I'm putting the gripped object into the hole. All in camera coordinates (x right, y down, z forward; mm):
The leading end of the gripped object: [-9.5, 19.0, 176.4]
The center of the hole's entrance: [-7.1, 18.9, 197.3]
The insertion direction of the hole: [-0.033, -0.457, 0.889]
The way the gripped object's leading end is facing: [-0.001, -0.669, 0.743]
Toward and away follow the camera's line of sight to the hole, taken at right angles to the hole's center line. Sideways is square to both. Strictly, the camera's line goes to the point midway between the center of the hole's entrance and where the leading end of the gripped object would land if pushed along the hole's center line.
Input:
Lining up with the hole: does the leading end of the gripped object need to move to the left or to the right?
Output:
right
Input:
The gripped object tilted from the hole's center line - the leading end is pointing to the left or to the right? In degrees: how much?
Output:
1 deg right
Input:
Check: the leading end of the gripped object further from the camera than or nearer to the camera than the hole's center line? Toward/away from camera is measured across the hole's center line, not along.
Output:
nearer
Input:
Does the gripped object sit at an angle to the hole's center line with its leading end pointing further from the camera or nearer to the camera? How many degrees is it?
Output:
15 deg nearer
